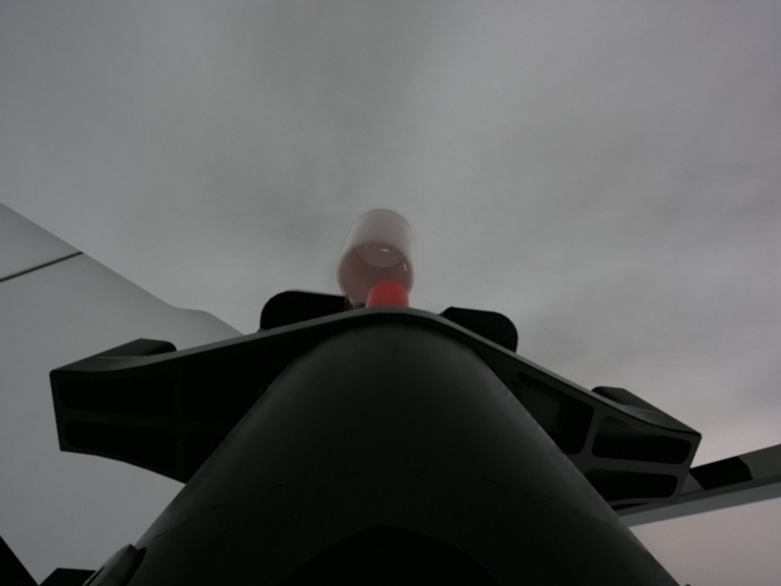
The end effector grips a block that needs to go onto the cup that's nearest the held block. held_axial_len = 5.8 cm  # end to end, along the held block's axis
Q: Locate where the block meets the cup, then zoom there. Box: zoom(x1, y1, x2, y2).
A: zoom(300, 180, 500, 380)
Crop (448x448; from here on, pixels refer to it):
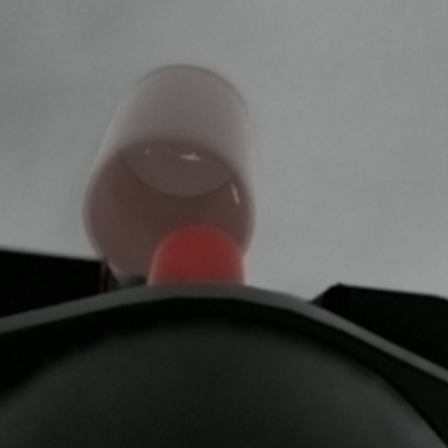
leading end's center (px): [198, 265]
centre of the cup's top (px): [167, 227]
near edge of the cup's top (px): [175, 148]
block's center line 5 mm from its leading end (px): [197, 274]
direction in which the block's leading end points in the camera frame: [0.03, -0.50, 0.87]
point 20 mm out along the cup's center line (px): [162, 259]
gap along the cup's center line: 17.6 mm
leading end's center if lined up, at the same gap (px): [162, 254]
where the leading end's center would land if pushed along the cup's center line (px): [200, 237]
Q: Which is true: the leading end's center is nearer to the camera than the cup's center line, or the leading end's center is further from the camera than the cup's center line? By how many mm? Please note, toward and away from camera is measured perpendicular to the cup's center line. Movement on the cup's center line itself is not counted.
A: further, 2.3 mm
